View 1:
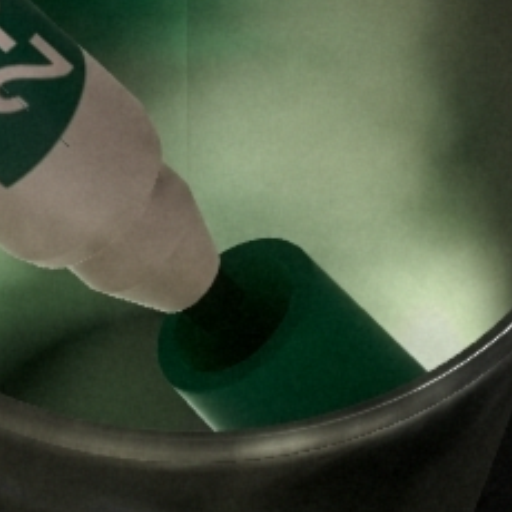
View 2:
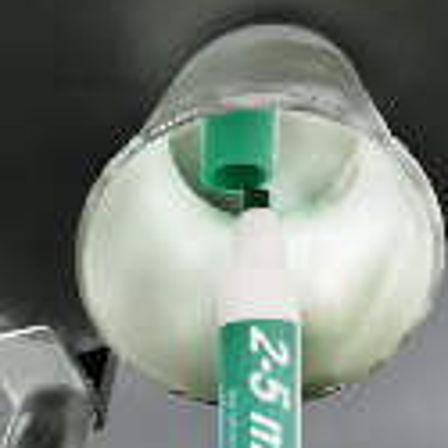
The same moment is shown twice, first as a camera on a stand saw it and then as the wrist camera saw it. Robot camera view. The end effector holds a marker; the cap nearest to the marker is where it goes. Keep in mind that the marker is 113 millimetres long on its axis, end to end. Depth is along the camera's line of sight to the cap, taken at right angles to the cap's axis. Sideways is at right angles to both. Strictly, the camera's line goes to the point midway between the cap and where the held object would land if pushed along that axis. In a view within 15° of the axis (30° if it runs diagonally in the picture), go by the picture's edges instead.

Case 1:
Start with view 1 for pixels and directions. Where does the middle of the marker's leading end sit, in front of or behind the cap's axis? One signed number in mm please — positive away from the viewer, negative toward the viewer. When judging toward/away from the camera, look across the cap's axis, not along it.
-5.5
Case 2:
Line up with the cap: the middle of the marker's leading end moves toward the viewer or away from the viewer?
away
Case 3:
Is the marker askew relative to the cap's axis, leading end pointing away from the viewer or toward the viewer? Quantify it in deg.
toward, 2°
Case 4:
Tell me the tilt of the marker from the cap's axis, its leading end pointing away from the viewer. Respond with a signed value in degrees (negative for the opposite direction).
-2
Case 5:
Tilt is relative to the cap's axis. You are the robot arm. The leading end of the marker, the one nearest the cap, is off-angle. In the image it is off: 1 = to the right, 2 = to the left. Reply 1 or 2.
1
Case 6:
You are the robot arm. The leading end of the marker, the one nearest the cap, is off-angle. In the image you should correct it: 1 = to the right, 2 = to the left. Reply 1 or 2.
2
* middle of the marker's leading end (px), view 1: (234, 314)
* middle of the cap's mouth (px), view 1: (232, 313)
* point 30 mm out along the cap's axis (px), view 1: (34, 108)
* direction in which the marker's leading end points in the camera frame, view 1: [0.61, 0.51, 0.60]
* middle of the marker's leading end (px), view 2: (254, 184)
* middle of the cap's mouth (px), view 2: (237, 176)
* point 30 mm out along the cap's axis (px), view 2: (235, 309)
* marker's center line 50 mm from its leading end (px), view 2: (255, 417)
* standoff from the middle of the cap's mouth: 4.0 mm
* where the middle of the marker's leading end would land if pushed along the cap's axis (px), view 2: (255, 167)
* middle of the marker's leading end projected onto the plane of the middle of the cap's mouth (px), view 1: (260, 340)
